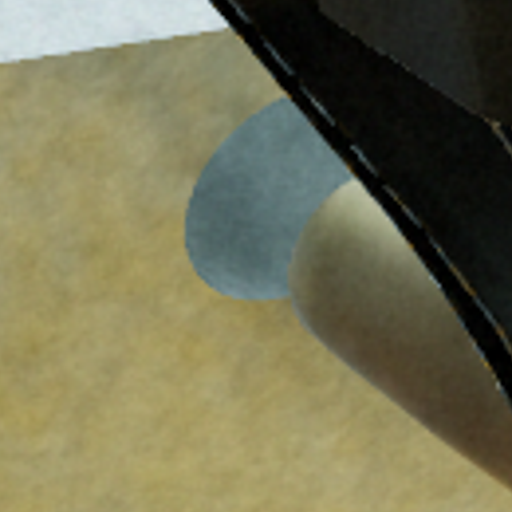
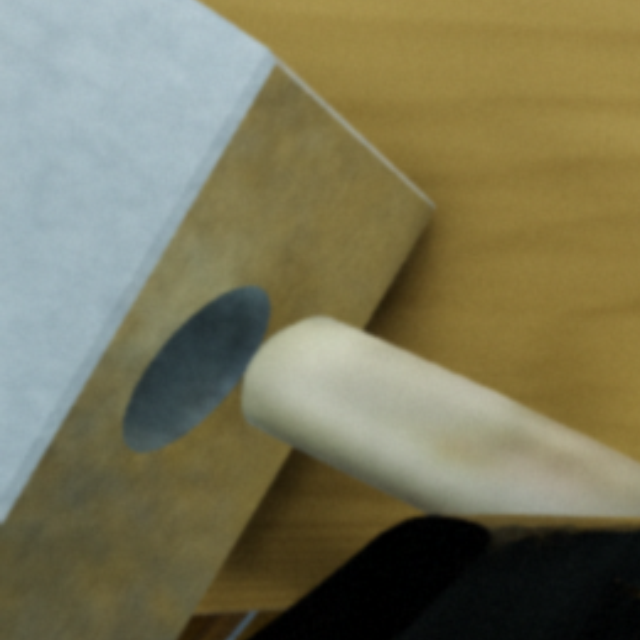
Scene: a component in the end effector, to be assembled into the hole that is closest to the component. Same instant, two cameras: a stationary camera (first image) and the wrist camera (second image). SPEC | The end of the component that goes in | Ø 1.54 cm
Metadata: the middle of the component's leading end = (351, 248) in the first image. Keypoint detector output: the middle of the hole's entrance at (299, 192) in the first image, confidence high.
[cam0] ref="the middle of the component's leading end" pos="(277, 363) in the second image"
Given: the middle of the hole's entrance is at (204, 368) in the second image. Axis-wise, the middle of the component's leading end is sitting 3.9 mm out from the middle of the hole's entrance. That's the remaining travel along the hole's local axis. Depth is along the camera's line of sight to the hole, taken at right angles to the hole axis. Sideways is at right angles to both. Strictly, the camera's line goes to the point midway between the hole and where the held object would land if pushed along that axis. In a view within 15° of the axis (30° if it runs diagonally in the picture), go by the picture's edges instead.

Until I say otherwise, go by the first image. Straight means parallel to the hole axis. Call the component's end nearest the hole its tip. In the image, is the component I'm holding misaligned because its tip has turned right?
No
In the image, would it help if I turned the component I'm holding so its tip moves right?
Yes
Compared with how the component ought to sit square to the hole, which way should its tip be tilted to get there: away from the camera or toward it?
Toward it
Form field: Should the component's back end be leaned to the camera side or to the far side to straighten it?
The back end should be leaned 7° to the far side.
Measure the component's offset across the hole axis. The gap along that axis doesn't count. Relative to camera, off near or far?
Far
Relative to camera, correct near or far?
Near
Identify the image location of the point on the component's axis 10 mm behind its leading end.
(430, 301)
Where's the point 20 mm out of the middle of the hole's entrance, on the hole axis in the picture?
(438, 350)
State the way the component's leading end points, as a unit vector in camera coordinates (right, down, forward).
[-0.54, -0.38, 0.75]
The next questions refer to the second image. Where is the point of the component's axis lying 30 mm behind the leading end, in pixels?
(549, 492)
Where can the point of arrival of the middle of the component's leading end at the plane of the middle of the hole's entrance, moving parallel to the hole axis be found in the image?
(233, 343)
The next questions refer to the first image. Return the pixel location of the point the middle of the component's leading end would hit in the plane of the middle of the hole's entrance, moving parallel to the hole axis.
(325, 219)
